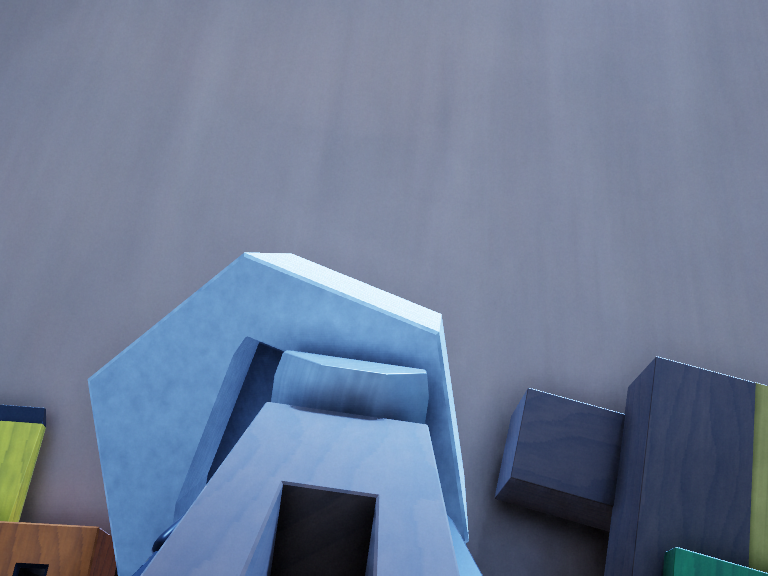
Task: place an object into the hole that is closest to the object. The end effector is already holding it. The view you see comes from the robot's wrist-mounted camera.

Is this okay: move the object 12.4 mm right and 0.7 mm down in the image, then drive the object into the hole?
Not yet. That move goes the wrong way. Tilt the object's back end 5° left, pivoting on its leading end. Turn it 14° clockwise, as seen from its back end. Shift the object 12.4 mm left and 0.7 mm down in the image. Then guide it straight in.
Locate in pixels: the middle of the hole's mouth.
(274, 459)
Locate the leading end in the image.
(341, 460)
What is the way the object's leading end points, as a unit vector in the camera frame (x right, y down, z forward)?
[0.00, -0.07, 1.00]
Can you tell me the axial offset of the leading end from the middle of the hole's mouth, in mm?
2.3 mm
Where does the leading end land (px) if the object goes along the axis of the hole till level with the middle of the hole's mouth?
(343, 457)
